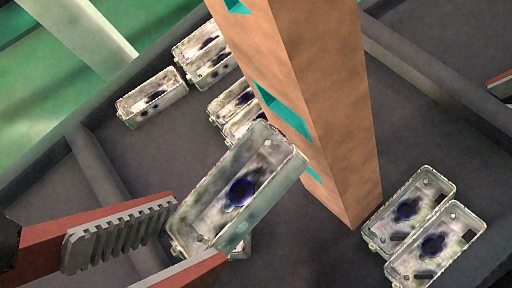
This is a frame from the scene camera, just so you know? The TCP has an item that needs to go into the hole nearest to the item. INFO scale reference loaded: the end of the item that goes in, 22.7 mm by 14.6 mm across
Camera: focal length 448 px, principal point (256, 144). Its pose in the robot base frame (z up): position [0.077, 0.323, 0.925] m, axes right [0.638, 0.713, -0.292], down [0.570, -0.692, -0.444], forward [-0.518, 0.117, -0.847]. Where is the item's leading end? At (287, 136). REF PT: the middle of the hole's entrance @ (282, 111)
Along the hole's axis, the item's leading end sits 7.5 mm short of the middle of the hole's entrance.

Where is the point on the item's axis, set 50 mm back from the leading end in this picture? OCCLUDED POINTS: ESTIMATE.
(198, 236)
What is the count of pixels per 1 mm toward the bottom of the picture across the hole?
2.5
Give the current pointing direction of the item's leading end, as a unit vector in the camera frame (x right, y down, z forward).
[0.67, -0.75, -0.02]
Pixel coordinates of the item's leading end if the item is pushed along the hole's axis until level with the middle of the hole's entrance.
(301, 122)
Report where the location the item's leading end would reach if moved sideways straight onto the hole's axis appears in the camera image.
(269, 124)
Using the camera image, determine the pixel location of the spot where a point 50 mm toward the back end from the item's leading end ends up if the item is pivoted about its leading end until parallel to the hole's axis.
(189, 233)
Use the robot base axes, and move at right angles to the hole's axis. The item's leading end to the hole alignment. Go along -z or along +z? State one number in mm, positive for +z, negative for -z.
-4.7
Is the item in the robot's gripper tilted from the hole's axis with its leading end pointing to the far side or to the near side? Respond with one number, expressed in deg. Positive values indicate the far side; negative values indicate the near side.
-8
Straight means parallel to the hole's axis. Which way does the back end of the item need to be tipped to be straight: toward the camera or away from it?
The back end needs to be tipped toward the camera.
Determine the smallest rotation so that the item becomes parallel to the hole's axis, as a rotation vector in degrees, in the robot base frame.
[-9, 0, 1]
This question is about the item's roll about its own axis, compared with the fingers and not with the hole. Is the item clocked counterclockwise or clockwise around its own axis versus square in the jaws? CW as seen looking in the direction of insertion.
counterclockwise
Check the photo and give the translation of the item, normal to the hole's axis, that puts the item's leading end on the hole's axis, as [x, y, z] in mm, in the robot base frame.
[-12.5, 0.0, -4.7]
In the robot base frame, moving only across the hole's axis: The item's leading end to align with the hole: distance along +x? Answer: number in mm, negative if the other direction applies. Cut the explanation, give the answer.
-12.5
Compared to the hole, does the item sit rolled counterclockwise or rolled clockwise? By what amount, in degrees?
counterclockwise, 6°
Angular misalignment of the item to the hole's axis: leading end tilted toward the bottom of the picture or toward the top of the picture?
up
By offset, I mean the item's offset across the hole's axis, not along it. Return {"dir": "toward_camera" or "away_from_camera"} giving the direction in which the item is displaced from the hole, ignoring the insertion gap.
{"dir": "toward_camera"}
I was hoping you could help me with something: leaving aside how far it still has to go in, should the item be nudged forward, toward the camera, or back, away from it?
back
